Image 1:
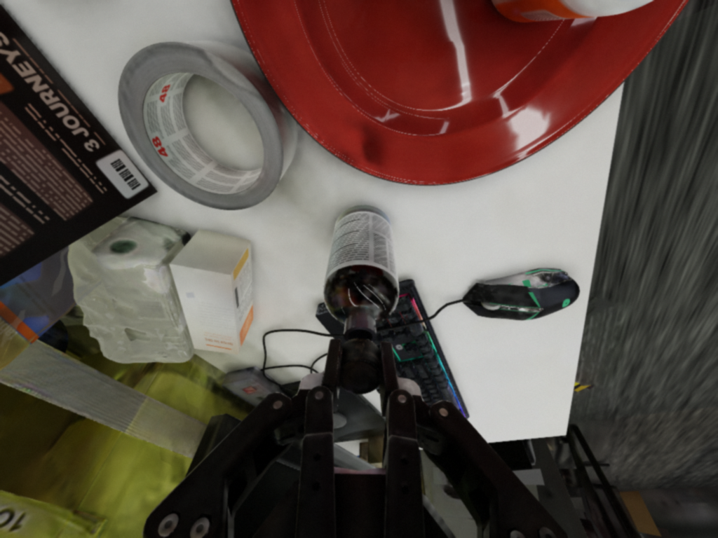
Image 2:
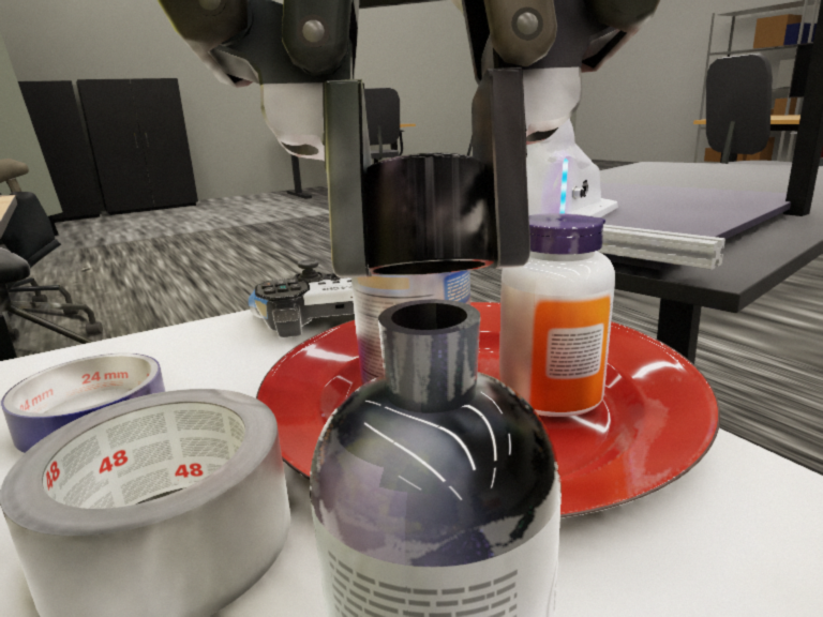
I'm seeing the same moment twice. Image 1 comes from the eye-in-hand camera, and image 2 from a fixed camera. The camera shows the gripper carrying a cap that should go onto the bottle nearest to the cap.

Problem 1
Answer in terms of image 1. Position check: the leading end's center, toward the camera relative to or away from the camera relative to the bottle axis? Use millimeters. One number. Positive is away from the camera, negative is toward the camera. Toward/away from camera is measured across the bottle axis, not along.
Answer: 3.5

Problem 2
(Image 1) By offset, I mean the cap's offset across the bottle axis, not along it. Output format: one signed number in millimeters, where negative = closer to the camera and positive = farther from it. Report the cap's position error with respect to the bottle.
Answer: 3.5

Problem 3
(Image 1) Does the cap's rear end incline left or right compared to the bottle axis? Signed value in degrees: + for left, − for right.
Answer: -1

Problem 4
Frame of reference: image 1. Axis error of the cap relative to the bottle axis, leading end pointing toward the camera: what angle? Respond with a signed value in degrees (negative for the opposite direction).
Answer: -21

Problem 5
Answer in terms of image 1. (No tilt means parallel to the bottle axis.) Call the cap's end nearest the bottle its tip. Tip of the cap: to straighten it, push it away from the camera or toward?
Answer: Toward
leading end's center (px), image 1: (359, 355)
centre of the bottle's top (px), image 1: (360, 336)
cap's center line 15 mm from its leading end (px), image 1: (359, 371)
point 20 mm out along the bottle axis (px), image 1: (359, 364)
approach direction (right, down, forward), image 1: [0.03, -0.66, 0.75]
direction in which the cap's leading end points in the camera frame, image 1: [0.01, -0.35, 0.94]
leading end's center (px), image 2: (429, 268)
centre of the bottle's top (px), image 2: (429, 315)
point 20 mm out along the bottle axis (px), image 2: (425, 224)
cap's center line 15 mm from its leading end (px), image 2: (424, 196)
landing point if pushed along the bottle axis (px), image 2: (430, 321)
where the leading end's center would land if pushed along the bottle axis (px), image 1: (359, 339)

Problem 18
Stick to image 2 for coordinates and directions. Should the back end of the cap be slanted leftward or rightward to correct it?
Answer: It should be slanted rightward.

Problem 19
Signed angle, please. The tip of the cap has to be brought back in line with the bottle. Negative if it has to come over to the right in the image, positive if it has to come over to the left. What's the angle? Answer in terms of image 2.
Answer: 2°
